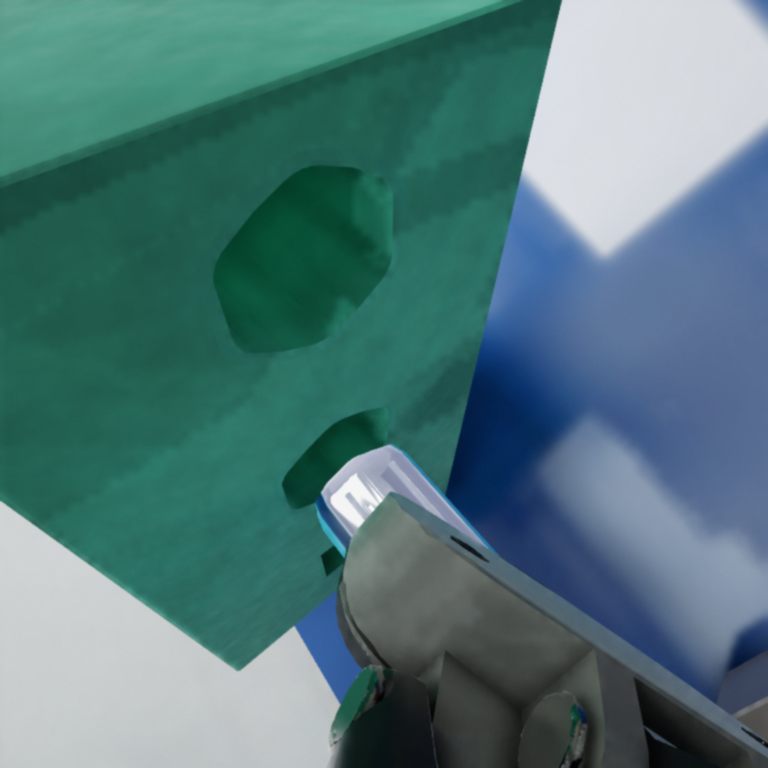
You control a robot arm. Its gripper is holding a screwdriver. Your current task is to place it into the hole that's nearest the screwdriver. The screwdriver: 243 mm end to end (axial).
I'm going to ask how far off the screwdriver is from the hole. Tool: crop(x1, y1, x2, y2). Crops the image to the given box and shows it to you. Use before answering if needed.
crop(220, 340, 430, 550)
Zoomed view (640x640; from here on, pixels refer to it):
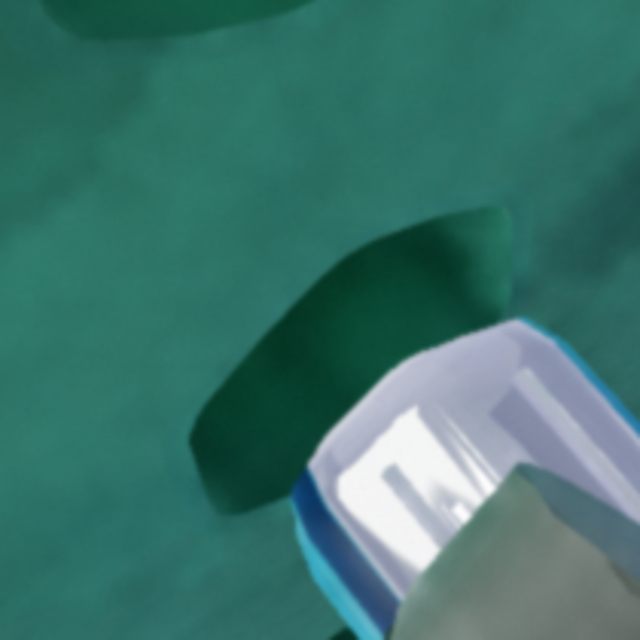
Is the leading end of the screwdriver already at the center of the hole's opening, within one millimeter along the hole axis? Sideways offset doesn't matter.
no
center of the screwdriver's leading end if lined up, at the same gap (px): (402, 406)
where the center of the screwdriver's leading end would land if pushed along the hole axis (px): (358, 364)
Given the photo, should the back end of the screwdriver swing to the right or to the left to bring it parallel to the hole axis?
right
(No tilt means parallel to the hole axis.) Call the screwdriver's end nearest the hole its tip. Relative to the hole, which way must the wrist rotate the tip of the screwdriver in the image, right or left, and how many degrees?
Left, 1.9 degrees
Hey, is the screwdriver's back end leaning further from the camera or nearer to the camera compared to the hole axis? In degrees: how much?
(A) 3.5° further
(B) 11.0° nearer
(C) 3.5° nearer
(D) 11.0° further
A
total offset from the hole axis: 0.5 mm
